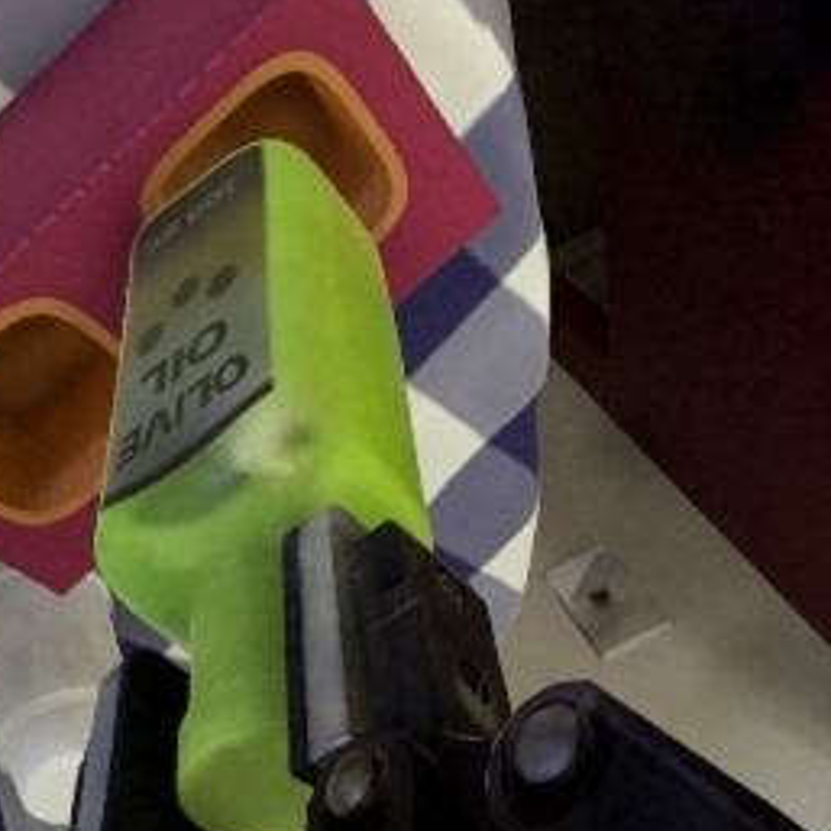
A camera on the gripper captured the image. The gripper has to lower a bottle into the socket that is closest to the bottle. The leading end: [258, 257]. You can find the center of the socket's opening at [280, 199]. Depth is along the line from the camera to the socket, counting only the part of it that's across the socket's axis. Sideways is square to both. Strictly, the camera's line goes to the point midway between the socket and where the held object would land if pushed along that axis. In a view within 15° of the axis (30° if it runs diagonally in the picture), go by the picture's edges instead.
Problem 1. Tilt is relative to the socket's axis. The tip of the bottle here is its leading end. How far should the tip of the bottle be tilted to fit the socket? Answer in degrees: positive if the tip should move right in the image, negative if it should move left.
-13°

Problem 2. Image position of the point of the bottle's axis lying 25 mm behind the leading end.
[265, 328]

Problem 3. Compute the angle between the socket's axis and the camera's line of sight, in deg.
30

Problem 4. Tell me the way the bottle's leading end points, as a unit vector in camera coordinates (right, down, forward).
[-0.12, -0.68, 0.72]

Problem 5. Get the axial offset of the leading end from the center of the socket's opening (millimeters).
11

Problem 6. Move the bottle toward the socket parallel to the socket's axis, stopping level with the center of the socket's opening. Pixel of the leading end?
[241, 231]
